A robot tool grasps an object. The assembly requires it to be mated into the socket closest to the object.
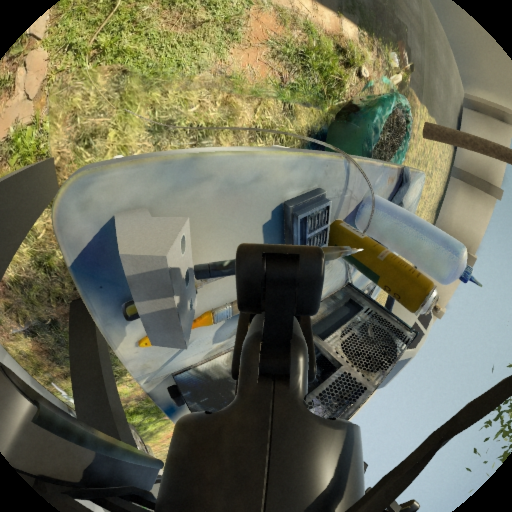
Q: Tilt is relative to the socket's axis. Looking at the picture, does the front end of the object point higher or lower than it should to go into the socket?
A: lower
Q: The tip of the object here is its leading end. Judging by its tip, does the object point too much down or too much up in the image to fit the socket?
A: down
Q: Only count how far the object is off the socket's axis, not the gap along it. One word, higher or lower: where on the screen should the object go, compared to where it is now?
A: lower
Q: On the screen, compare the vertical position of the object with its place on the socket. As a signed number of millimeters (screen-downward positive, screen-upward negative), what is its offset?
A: -4 mm
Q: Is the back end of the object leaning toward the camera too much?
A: No
